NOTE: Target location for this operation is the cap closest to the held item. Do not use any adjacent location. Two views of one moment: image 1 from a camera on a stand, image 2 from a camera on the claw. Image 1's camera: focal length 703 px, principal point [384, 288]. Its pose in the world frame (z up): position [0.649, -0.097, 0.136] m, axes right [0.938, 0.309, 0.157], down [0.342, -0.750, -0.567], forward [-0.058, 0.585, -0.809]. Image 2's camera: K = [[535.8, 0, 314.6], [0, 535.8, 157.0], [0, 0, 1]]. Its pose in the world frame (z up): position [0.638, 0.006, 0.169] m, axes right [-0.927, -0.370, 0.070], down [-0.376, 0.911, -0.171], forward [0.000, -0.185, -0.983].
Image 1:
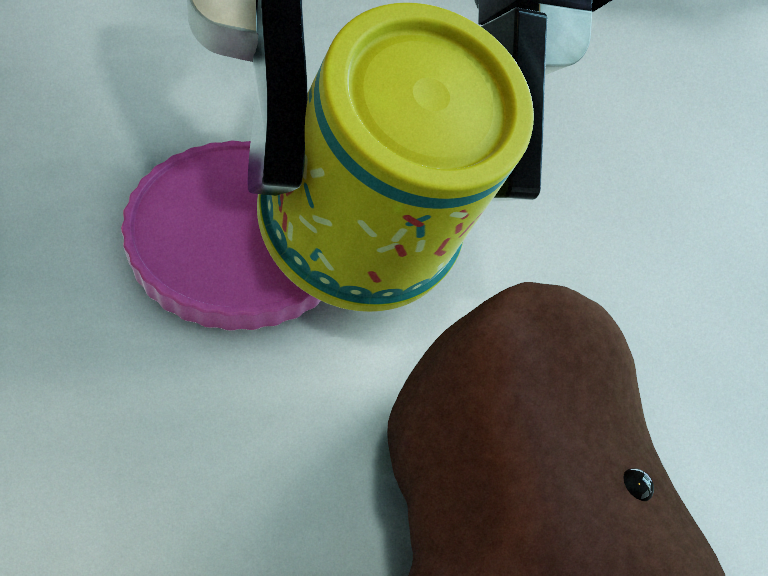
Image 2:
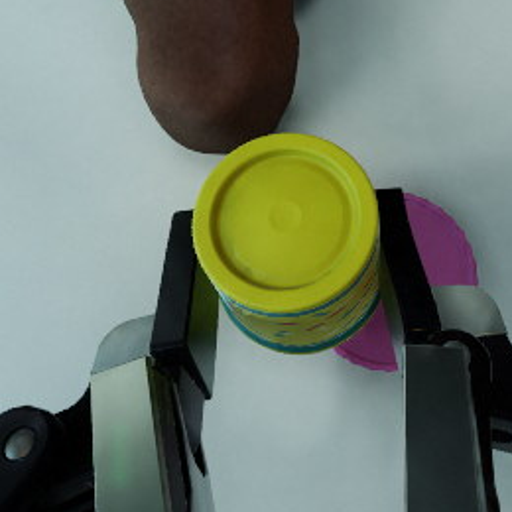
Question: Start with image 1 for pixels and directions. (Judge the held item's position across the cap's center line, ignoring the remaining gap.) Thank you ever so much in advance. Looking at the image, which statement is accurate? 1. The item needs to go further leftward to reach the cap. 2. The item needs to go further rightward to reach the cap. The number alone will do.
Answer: 1
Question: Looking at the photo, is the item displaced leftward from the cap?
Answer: No
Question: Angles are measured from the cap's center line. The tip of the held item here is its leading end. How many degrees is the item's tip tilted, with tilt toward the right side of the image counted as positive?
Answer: -8°
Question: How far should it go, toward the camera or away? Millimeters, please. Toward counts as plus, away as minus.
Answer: -2.3 mm
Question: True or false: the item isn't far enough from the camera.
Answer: True
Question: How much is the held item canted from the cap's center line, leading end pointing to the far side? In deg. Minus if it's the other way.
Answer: 13
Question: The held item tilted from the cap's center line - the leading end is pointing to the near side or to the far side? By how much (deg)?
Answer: 13 deg to the far side
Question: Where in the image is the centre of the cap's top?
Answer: [241, 222]
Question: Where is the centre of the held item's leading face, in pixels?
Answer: [361, 214]
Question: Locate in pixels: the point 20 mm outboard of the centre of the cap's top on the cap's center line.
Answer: [241, 161]
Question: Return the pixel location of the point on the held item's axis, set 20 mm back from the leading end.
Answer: [387, 171]
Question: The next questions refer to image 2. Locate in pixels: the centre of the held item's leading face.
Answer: [302, 266]
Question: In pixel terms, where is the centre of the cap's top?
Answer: [390, 278]
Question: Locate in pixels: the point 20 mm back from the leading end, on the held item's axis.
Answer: [296, 248]
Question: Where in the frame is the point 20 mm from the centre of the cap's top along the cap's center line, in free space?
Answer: [406, 282]
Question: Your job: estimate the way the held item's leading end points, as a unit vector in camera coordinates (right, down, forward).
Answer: [0.05, 0.40, 0.91]
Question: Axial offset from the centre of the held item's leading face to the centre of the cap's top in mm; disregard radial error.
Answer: 9.8 mm
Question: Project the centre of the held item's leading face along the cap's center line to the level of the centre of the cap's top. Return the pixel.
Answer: [300, 265]
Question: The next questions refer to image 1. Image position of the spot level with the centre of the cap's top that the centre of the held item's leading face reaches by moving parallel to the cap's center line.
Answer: [356, 241]
